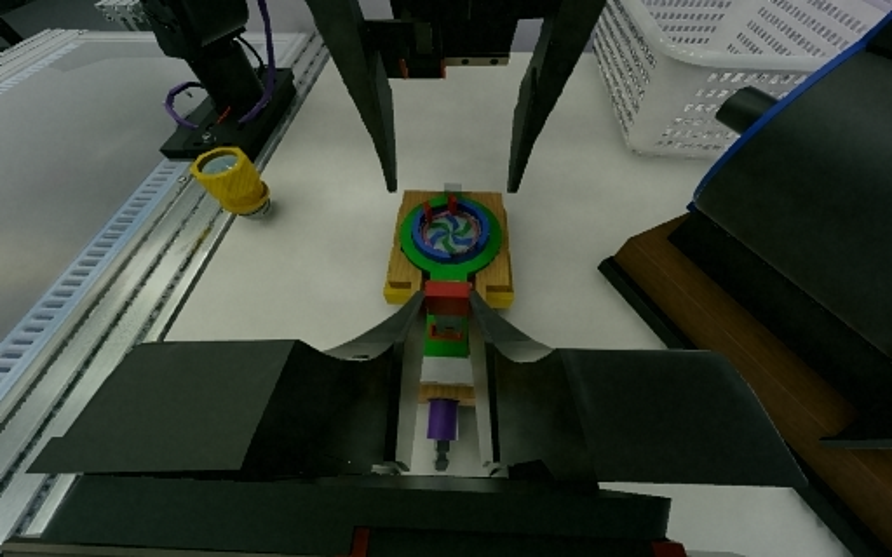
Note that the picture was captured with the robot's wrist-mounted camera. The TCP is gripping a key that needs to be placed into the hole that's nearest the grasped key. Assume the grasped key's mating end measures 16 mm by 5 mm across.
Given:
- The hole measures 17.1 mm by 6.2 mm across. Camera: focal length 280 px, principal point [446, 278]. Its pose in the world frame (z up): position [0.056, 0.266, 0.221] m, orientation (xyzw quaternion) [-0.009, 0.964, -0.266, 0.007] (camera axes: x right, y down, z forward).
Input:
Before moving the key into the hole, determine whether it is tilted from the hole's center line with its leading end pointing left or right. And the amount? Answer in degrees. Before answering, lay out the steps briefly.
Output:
Leading end at [449, 331]
50 mm back along its center line: [447, 290]
If it were straight, that would be at [449, 295]
The difference has a component of 2.1 px left
At about 2.03 px/mm, that's 2.1 / 2.03 = 1.0 mm
Its top leans asin(1.0 / 50) = 1° that way, so its leading end points right
Answer: 1° right
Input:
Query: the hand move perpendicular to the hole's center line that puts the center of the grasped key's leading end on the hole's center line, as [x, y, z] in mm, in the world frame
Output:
[2.1, -2.1, 0.0]
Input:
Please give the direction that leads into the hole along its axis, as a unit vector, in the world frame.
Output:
[0.00, 0.00, -1.00]
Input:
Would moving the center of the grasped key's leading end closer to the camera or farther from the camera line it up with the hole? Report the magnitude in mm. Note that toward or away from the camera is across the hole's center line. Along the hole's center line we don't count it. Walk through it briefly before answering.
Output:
Leading end at [449, 331], hole at [446, 331]
Gap along the axis ≈ 6.1 mm
Pushed straight in, it lands at [449, 334]
Its miss has a component of 3.1 px closer to the camera
Scale that way ≈ 1.44 px/mm
Offset = 3.1 / 1.44 = 2.2 mm
Answer: 2.2 mm farther
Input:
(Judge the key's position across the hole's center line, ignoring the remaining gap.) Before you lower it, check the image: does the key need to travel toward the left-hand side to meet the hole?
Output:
Yes
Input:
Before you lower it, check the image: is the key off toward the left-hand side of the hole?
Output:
No
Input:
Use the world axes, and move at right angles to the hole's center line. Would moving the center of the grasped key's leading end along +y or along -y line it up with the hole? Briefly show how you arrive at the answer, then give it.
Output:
Move right ≈ -2.1 mm, along [-1.00, -0.03, 0.00]
Move farther from the camera ≈ 2.1 mm, along [0.03, -1.00, 0.00]
y: -2.1 × -0.03 + 2.1 × -1.0 = -2.0 mm
Answer: -y
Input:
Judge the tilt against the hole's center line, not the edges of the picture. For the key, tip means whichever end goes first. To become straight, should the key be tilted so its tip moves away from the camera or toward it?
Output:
It should be tilted so its tip moves away from the camera.
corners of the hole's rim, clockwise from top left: [433, 326], [459, 327], [459, 336], [432, 335]
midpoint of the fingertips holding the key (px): [447, 288]
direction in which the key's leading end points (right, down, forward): [0.03, 0.56, 0.83]
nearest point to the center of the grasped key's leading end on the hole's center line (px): [446, 328]
